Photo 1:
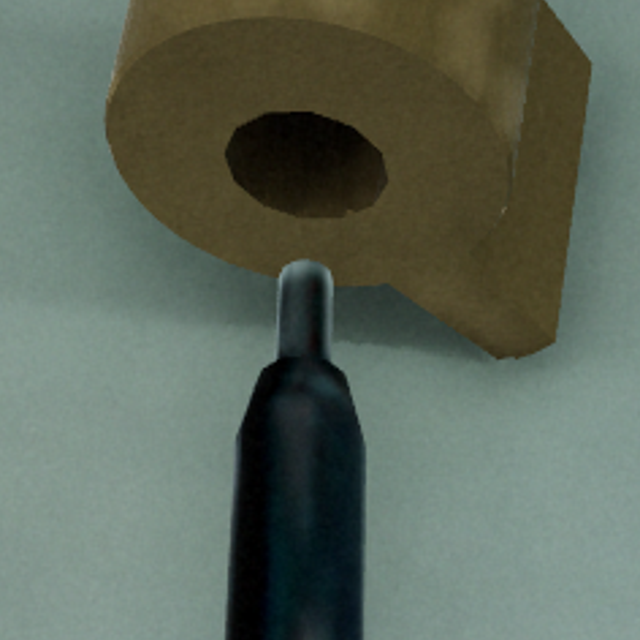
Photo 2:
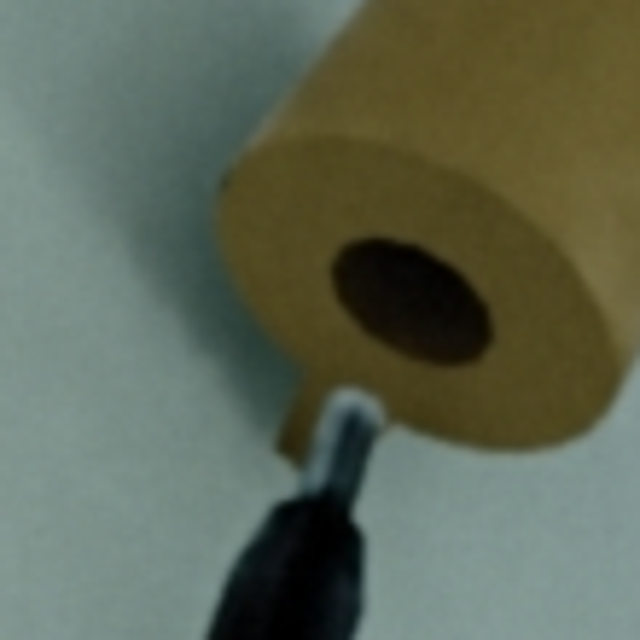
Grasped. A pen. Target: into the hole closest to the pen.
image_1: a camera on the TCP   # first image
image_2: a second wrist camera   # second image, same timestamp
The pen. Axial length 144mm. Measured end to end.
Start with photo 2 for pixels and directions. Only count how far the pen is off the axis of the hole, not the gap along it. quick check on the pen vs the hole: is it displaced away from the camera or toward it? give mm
away from the camera, 1.6 mm
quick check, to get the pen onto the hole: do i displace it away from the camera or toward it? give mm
toward the camera, 1.6 mm
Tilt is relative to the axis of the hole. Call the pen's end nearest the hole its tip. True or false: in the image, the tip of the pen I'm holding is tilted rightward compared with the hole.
False
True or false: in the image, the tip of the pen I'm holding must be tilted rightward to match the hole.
True
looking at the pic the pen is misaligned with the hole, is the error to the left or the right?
to the right
